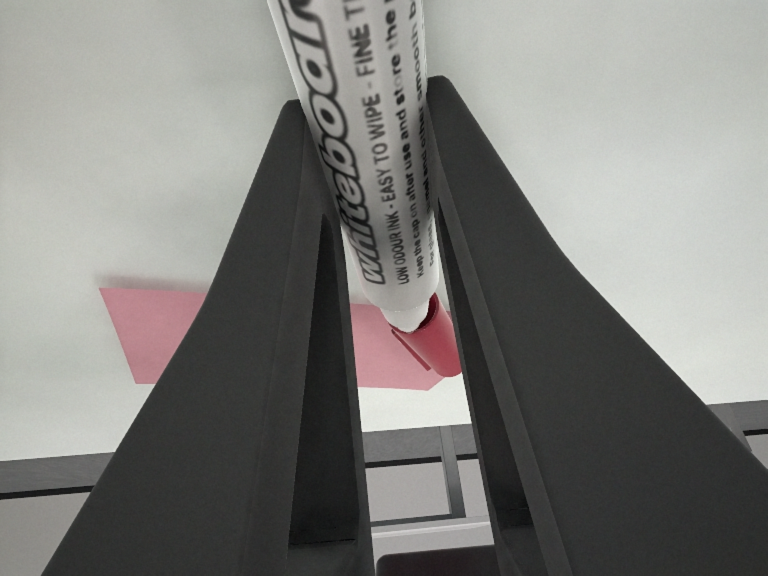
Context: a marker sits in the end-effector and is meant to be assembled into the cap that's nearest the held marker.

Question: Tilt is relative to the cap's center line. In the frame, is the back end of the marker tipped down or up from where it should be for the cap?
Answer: up
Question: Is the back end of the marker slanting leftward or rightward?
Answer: It slants rightward.
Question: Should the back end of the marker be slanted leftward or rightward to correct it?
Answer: It should be slanted leftward.
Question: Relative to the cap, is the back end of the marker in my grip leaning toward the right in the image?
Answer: Yes
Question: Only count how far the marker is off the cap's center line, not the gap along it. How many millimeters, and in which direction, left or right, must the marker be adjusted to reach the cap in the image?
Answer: 0.8 mm, left
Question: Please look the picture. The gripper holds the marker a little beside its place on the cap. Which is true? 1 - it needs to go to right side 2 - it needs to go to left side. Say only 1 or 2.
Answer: 2
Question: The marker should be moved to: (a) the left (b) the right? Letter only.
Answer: a
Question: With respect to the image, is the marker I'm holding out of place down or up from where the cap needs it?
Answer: down
